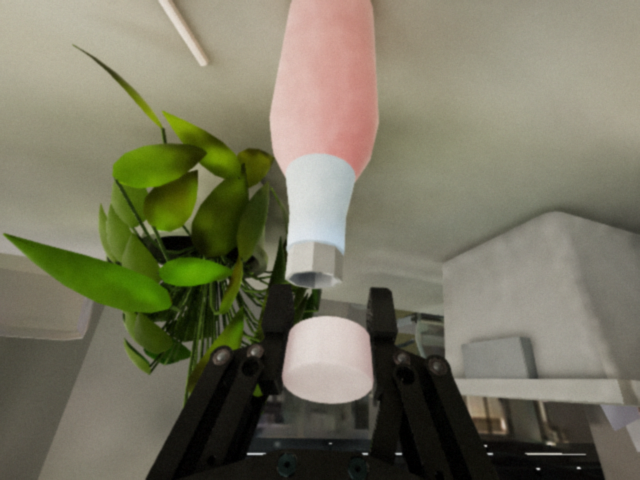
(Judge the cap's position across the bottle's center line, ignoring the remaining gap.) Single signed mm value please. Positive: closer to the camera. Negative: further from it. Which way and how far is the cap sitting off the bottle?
9
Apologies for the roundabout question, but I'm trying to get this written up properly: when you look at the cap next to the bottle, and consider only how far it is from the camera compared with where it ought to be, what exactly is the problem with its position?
It's too close to the camera
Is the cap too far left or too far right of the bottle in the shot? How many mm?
Right, 7 mm
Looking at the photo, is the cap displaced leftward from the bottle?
No
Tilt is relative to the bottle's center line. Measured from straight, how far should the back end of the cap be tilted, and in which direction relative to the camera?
24°, away from the camera
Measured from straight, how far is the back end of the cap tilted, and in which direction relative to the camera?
24°, toward the camera
